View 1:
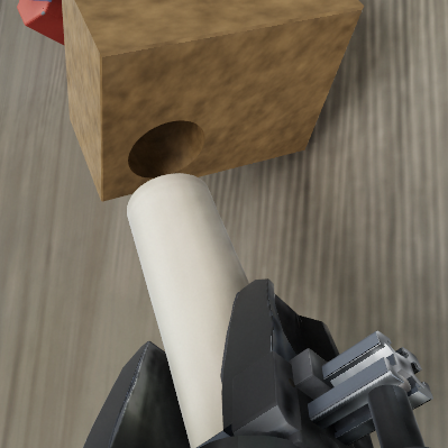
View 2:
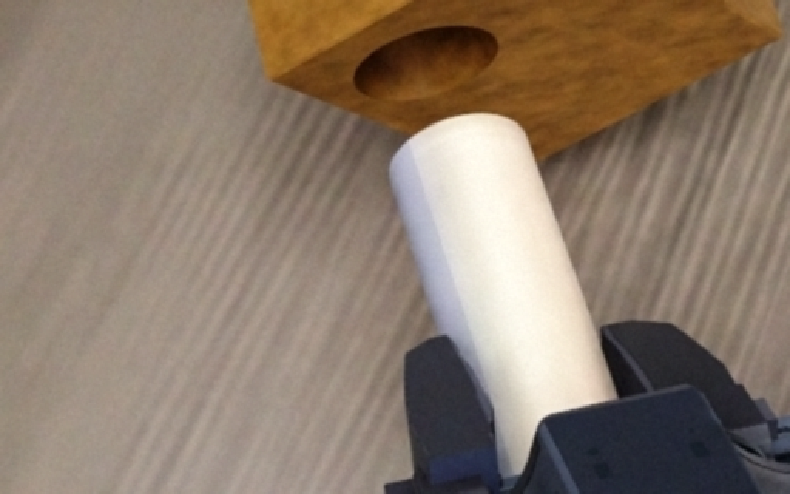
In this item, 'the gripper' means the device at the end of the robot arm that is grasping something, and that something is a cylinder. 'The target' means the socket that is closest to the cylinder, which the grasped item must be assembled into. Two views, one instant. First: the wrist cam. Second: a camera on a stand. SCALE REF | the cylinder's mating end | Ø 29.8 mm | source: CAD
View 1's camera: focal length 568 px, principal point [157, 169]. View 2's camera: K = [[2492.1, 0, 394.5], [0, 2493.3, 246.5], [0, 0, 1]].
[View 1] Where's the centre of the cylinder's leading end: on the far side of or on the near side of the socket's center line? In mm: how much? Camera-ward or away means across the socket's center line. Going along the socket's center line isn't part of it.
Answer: Near side, 11.0 mm
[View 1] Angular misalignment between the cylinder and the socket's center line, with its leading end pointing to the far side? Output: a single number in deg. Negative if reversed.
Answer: 9
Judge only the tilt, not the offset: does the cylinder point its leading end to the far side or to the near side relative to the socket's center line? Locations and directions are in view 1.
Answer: Far side
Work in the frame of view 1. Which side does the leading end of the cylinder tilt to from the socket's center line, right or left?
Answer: Right
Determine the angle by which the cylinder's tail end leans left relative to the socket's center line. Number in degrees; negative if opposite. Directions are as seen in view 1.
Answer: 4
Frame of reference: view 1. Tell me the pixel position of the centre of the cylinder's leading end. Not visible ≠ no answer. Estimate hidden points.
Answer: [168, 202]
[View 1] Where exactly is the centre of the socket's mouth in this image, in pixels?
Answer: [167, 150]
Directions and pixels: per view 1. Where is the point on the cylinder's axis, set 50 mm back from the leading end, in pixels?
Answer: [212, 329]
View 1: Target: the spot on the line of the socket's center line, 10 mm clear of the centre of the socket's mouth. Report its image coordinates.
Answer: [176, 169]
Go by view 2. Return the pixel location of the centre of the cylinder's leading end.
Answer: [457, 155]
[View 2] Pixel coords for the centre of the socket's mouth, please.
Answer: [426, 64]
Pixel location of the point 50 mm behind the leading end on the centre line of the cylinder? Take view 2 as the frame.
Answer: [524, 360]
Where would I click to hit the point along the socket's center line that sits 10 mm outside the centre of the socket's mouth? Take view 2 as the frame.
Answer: [437, 105]
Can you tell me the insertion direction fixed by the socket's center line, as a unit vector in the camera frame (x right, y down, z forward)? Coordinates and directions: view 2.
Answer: [-0.23, -0.90, 0.37]
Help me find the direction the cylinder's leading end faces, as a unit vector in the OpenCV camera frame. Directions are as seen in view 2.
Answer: [-0.25, -0.82, 0.52]
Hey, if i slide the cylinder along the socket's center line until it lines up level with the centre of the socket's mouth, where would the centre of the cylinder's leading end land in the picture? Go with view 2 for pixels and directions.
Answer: [424, 35]
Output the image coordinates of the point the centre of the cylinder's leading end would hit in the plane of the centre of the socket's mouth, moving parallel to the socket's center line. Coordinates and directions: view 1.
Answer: [140, 144]
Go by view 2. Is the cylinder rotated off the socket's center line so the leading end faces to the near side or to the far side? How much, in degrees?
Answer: Far side, 9 deg
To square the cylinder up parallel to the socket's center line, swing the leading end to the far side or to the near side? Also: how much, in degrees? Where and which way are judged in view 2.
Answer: Near side, 9 deg
